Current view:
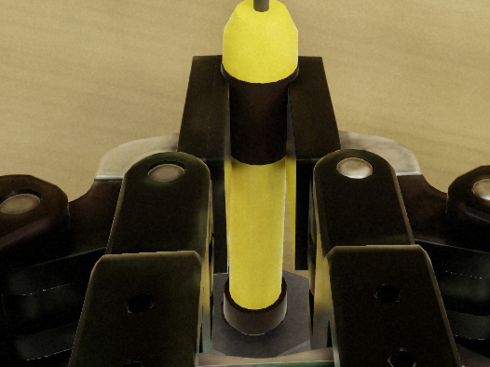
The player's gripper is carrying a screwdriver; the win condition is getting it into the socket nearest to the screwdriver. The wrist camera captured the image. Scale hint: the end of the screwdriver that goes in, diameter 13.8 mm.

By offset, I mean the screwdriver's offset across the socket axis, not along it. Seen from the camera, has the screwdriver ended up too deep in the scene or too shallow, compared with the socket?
Too shallow

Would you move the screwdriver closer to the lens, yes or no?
No

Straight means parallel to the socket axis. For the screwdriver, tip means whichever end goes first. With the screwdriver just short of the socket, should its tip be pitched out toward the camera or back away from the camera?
Out toward the camera
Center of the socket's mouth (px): [254, 308]
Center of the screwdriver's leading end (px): [255, 316]
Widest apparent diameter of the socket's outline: 67 px
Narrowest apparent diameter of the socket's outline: 47 px
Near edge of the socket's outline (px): [253, 333]
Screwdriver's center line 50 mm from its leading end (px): [258, 142]
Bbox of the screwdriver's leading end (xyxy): [227, 294, 281, 339]
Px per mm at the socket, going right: 4.4
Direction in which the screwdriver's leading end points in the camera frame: [-0.07, 0.86, 0.51]
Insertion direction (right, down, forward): [-0.07, 0.93, 0.36]
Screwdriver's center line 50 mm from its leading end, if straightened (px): [261, 118]
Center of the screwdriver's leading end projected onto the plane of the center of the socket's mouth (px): [254, 324]
